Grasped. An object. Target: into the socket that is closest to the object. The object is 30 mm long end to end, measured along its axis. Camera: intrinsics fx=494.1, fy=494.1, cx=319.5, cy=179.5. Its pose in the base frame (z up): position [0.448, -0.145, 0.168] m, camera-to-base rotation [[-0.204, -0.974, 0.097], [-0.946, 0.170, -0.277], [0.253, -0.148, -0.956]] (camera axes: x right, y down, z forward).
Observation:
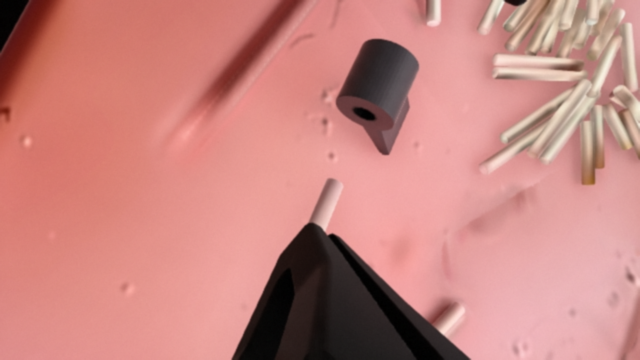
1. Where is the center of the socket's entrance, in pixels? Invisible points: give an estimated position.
(364, 114)
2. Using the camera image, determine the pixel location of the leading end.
(335, 181)
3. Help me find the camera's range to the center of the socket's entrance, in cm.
15.9 cm
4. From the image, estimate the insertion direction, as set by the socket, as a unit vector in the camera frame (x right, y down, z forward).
[0.41, -0.88, 0.25]
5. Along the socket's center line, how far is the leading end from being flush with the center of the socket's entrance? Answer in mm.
28.2 mm
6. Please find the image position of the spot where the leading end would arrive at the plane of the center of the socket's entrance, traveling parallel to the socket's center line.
(375, 95)
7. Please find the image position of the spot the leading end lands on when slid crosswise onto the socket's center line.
(328, 192)
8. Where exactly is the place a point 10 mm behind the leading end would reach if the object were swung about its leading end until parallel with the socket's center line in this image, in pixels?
(320, 214)
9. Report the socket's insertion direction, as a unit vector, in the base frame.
[0.79, -0.61, 0.00]
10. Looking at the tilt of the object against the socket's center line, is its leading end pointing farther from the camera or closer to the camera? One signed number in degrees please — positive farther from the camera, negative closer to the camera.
+2
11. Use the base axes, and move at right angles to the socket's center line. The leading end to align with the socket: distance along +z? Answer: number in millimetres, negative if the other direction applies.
-15.4
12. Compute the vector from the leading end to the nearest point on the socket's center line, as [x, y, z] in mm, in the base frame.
[-1.5, -1.9, -15.4]
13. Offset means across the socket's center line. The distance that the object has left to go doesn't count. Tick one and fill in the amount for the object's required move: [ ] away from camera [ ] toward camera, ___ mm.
Away from camera, 15.6 mm
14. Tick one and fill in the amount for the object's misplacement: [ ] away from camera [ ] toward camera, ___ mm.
Toward camera, 15.6 mm
